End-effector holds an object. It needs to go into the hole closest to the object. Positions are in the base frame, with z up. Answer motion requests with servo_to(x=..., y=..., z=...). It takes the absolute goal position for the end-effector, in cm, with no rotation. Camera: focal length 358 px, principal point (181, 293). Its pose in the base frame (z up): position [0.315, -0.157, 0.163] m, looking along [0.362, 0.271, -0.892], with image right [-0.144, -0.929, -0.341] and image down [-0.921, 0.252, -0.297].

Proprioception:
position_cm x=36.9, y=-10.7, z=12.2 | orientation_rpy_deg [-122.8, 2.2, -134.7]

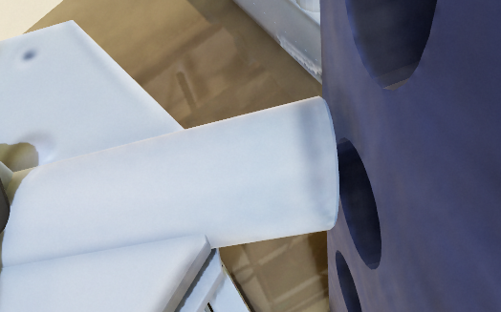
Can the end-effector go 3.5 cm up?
servo_to(x=36.9, y=-10.7, z=15.7)

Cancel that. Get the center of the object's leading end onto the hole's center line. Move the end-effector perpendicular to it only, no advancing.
servo_to(x=36.2, y=-10.7, z=11.8)
